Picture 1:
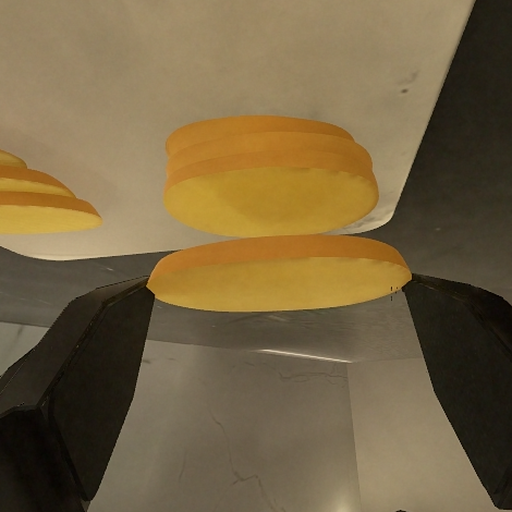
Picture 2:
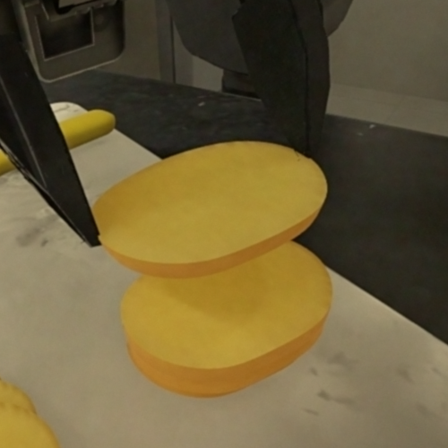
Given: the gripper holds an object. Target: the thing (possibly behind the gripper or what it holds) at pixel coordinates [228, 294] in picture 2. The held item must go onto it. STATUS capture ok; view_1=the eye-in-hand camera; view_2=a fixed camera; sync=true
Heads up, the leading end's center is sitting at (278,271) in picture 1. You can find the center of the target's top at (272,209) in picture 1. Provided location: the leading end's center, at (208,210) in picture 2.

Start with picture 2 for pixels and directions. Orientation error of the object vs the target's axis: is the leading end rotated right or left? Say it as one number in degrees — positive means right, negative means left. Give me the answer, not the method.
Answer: +1

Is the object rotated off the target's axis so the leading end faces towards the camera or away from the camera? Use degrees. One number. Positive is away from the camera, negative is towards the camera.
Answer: -2

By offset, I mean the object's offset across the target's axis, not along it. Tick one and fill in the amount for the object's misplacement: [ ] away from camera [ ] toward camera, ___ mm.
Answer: Away from camera, 11.1 mm

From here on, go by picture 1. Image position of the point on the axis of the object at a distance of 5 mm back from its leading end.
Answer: (279,287)

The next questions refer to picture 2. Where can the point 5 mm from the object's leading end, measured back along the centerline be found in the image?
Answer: (208,196)

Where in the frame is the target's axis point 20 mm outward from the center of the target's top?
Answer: (231,250)

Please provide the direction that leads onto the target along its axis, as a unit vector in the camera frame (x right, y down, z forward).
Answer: [0.11, 0.66, 0.75]

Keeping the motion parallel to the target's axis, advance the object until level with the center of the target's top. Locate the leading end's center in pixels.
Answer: (207,270)

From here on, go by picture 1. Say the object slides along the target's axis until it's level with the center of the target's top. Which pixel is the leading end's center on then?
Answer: (273,190)

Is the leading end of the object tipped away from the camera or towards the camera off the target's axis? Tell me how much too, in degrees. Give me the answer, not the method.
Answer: away, 2°

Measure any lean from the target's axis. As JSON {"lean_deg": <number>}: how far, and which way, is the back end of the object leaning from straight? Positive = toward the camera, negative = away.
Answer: {"lean_deg": 2}
